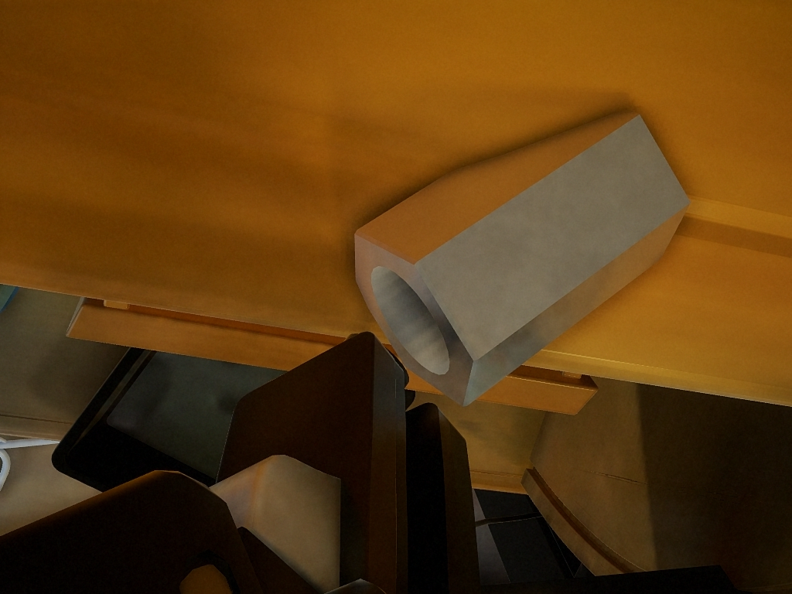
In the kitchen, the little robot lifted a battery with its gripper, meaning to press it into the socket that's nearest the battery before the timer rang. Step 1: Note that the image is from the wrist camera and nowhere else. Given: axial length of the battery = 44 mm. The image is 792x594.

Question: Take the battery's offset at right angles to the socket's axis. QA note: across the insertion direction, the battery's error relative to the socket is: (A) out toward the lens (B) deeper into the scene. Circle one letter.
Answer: B
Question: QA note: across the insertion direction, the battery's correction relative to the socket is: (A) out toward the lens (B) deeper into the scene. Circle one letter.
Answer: A
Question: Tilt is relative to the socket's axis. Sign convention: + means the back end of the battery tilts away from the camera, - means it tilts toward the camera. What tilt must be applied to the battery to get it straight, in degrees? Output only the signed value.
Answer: +7
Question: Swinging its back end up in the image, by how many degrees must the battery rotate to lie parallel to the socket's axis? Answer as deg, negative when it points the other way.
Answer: 17
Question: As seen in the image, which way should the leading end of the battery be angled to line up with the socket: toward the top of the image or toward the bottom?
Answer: bottom
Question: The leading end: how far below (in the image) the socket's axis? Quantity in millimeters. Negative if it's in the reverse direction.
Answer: 2
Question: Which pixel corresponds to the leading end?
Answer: (379, 358)
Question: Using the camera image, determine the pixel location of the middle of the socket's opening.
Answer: (409, 321)
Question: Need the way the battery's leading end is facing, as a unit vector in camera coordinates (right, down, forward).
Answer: [0.55, -0.71, 0.44]
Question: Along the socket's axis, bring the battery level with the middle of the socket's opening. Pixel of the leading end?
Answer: (400, 343)
